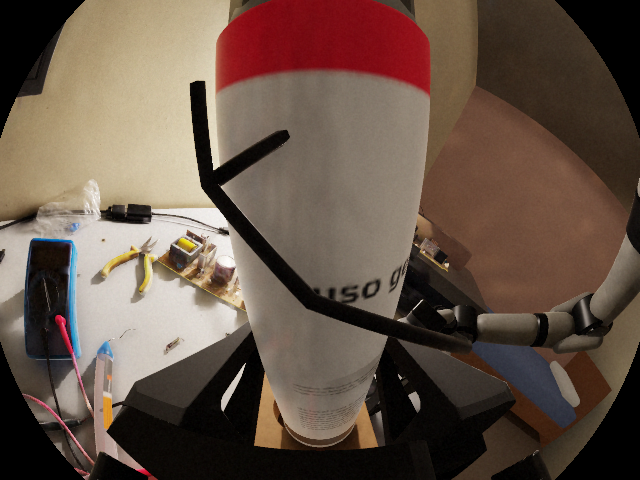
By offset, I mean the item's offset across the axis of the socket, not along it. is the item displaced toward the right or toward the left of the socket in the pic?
toward the right

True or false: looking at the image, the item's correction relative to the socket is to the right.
False

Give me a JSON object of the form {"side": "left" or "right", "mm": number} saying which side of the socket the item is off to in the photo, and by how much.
{"side": "right", "mm": 8.4}

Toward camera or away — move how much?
10.5 mm away from the camera.

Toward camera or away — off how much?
10.5 mm toward the camera.

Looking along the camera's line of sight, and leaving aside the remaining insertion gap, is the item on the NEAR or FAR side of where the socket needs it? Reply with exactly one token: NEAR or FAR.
NEAR

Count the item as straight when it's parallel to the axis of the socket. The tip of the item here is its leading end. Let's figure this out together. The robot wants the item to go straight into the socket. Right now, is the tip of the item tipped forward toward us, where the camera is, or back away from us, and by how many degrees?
Back away from us, 9 degrees.

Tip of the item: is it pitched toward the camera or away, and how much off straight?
Away, 9°
